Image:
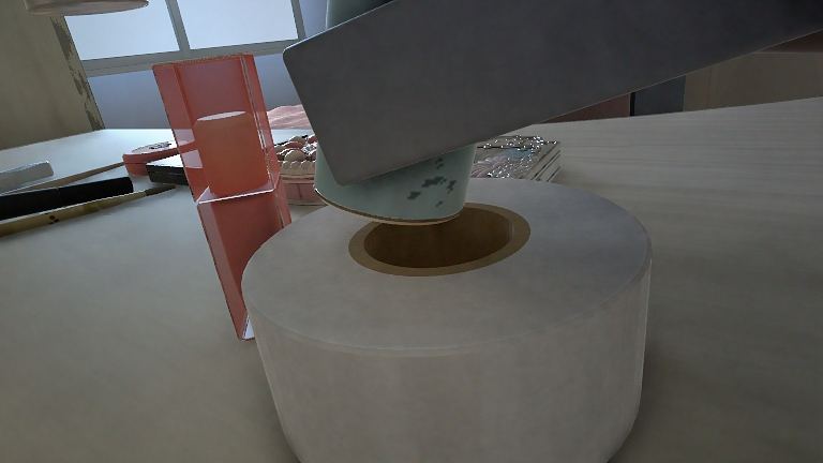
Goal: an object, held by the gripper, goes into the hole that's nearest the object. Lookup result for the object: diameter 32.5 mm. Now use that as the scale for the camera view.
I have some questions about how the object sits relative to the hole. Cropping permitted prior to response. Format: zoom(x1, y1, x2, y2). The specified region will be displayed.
zoom(150, 13, 600, 463)
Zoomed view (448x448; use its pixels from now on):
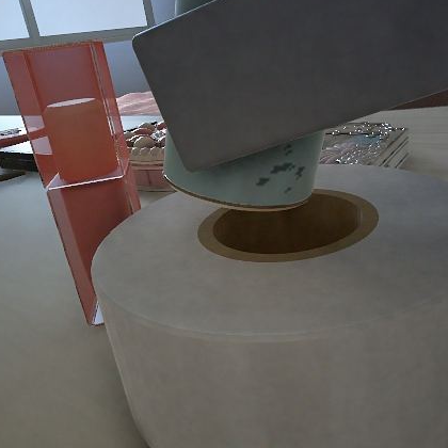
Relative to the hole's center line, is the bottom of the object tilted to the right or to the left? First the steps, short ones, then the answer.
Bottom at [238, 184]
10 mm back along its center line: [244, 139]
If it were straight, that would be at [231, 139]
The difference has a component of 12.8 px to the right
At about 4.77 px/mm, that's 12.8 / 4.77 = 2.7 mm
Its top leans asin(2.7 / 10) = 16° that way, so its bottom points to the left
=> left
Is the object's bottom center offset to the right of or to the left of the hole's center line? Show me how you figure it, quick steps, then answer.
Bottom at [238, 184], hole at [286, 219]
Gap along the axis ≈ 9.2 mm
Pushed straight in, it lands at [244, 223]
Its miss has a component of 42.6 px to the left
Scale that way ≈ 4.46 px/mm
Offset = 42.6 / 4.46 = 9.6 mm
=> left
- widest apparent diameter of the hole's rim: 151 px
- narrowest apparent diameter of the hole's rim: 59 px
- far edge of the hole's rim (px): [280, 194]
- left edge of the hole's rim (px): [212, 228]
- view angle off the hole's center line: 67 deg
